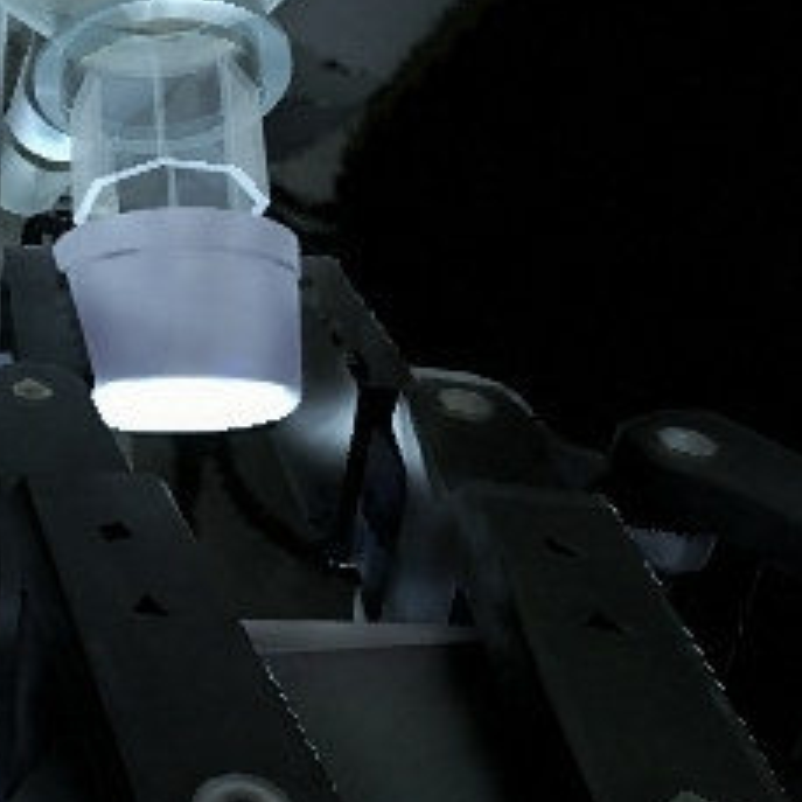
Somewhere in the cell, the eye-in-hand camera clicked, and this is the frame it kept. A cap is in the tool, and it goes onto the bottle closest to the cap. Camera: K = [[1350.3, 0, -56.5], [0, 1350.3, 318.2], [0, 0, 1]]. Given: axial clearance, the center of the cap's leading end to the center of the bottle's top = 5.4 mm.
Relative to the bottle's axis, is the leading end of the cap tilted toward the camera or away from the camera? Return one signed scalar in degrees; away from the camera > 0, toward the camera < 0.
-11

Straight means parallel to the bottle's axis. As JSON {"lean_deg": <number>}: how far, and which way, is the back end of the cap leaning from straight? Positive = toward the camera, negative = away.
{"lean_deg": -11}

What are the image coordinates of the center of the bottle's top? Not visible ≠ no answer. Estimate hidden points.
(169, 212)

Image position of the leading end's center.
(174, 248)

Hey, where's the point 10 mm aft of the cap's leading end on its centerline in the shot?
(175, 328)

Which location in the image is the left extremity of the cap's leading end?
(53, 253)

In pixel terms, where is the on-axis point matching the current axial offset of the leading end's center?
(172, 250)

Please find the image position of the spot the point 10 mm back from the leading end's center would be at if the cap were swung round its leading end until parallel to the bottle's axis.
(178, 322)

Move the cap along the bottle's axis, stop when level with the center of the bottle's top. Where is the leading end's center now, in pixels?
(171, 210)
